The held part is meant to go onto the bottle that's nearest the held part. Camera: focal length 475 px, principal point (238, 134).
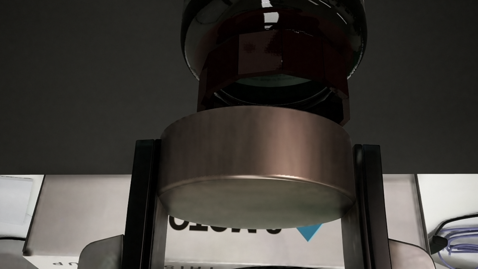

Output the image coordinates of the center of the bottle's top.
(273, 116)
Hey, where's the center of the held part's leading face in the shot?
(254, 147)
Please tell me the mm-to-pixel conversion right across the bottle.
3.2
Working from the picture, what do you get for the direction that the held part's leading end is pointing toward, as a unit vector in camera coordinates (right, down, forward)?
[0.02, -0.92, 0.39]
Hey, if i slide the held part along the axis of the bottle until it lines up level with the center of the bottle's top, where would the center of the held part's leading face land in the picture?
(255, 104)
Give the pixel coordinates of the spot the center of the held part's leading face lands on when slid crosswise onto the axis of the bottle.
(274, 158)
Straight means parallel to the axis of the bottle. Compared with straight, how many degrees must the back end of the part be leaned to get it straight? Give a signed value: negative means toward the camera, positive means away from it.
-6°
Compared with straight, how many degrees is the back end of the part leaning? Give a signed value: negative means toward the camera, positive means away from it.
+6°
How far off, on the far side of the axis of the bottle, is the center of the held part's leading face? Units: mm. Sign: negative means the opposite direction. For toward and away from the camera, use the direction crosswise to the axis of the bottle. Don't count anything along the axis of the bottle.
-6.8
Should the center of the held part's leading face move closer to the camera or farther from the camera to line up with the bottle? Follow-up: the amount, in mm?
6.8 mm farther
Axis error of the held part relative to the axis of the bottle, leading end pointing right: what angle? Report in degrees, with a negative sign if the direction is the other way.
0
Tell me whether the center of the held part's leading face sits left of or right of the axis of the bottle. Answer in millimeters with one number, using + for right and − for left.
-5.7
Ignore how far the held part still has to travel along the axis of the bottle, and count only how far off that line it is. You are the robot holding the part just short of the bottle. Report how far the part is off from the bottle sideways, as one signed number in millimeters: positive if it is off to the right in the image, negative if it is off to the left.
-5.7 mm
